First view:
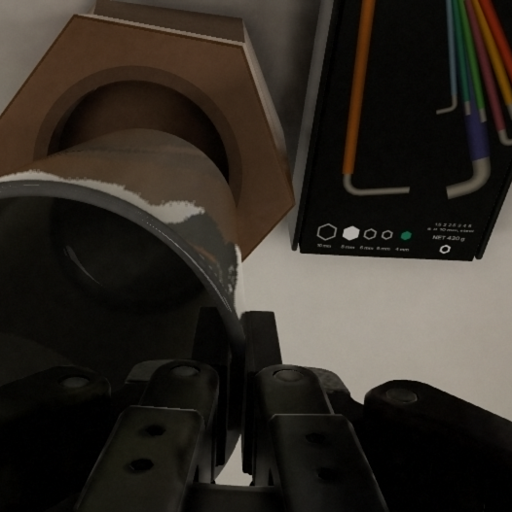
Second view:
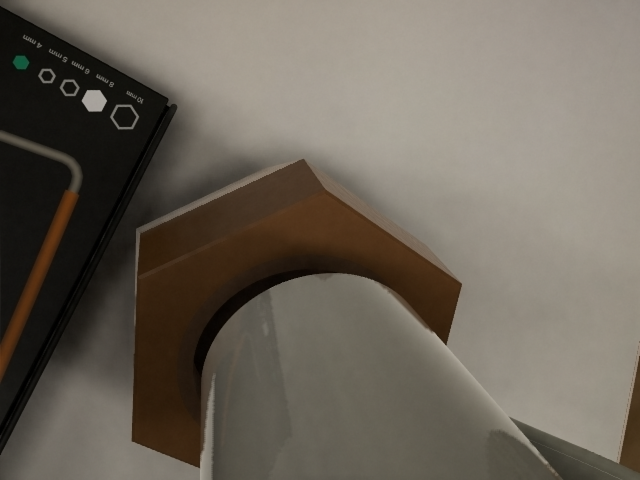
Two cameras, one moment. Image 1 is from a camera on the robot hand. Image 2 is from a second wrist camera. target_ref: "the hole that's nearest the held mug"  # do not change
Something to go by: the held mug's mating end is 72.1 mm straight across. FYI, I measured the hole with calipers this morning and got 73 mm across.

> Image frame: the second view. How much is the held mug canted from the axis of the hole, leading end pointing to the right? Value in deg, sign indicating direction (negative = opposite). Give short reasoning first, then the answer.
Leading end at [318, 375]
30 mm back along its center line: [344, 444]
If it were straight, that would be at [344, 444]
The difference has a component of 0.3 px to the left
At about 3.86 px/mm, that's 0.3 / 3.86 = 0.1 mm
Its rear end leans asin(0.1 / 30) = 0° that way
Final answer: 0

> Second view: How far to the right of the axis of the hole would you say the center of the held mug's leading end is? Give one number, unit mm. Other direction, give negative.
4.4

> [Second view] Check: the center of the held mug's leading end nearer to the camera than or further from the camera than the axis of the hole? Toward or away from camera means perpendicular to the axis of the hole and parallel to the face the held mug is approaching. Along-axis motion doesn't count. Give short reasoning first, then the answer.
The second view: leading end at [318, 375], hole at [299, 362]
The first view: leading end at [142, 224], hole at [136, 174]
Let g be the gap along the axis, d the offset away from the second view's camera, and s the offset to the right in the second view
s ≈ 4.4 mm
In the second view it looks 5.4 mm out along the axis: 0.6 g + 0.8 d - 0.01 s = 5.4
In the first view it looks 12.9 mm across the axis (right is positive): -0.99 d - 0.11 s = 12.9
Solving: g = 27.1 mm, d = -13.5 mm
Final answer: Nearer
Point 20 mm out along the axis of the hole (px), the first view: [128, 185]
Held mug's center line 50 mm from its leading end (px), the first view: [117, 265]
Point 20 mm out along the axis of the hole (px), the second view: [311, 398]
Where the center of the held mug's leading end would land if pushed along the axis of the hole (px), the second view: [300, 327]
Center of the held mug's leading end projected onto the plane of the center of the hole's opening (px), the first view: [153, 206]
